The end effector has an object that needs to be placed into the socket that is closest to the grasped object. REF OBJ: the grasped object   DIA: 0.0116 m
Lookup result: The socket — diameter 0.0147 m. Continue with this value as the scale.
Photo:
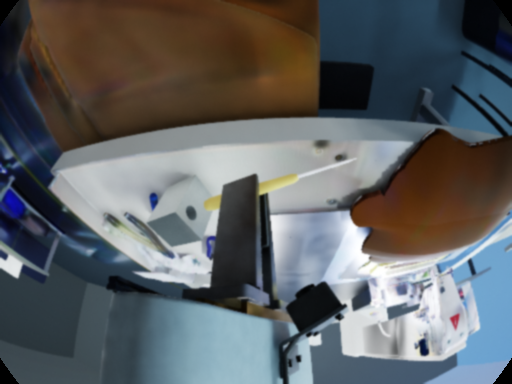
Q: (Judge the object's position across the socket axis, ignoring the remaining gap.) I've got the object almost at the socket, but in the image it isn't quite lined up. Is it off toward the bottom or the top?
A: top
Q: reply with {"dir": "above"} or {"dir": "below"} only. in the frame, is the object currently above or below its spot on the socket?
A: {"dir": "above"}
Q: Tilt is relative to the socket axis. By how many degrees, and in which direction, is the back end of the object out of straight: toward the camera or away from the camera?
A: 4°, away from the camera
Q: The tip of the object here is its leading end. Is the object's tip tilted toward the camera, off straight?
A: Yes.
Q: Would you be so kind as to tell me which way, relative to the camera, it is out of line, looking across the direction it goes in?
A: Toward the camera
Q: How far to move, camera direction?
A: 3.0 mm away from the camera.
